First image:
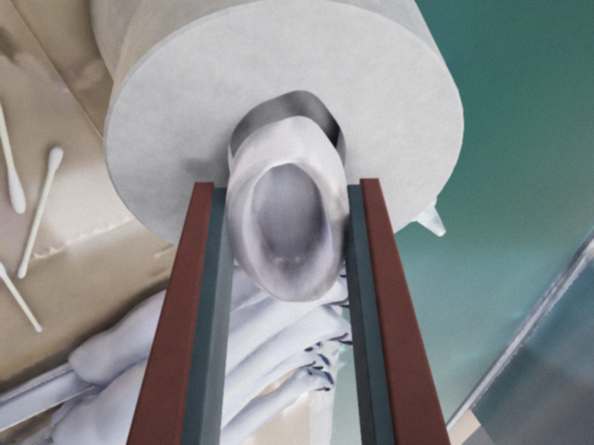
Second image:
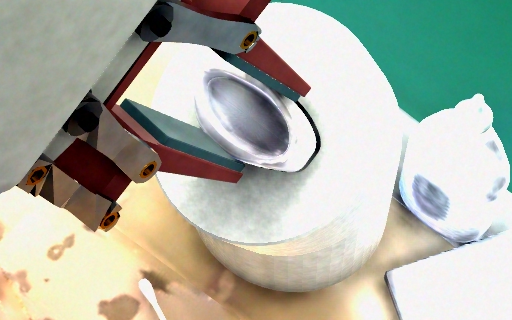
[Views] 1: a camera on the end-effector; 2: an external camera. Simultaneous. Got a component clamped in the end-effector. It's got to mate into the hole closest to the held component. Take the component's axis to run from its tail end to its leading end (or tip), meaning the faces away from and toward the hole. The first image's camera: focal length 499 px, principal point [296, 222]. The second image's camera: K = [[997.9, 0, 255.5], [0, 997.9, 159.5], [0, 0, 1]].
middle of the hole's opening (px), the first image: [288, 170]
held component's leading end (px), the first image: [288, 192]
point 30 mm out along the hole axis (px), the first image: [299, 268]
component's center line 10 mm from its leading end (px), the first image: [288, 222]
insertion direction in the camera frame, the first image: [-0.09, -0.77, 0.63]
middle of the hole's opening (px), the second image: [261, 121]
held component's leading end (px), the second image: [259, 121]
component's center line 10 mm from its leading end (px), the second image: [248, 115]
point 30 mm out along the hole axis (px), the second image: [232, 99]
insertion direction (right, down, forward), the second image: [0.32, 0.20, 0.93]
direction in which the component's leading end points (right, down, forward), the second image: [0.39, 0.16, 0.90]
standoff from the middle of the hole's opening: 5.7 mm
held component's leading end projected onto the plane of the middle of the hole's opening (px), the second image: [264, 125]
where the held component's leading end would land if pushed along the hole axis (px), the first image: [286, 176]
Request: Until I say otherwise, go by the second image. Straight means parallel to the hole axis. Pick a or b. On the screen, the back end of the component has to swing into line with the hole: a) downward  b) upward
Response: b
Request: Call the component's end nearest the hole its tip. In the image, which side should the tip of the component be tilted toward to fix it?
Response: Left
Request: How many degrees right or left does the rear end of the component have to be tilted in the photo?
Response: 4.6° right.
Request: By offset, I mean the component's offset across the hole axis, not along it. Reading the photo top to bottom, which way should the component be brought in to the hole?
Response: Toward the top
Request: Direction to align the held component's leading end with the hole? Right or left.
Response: left
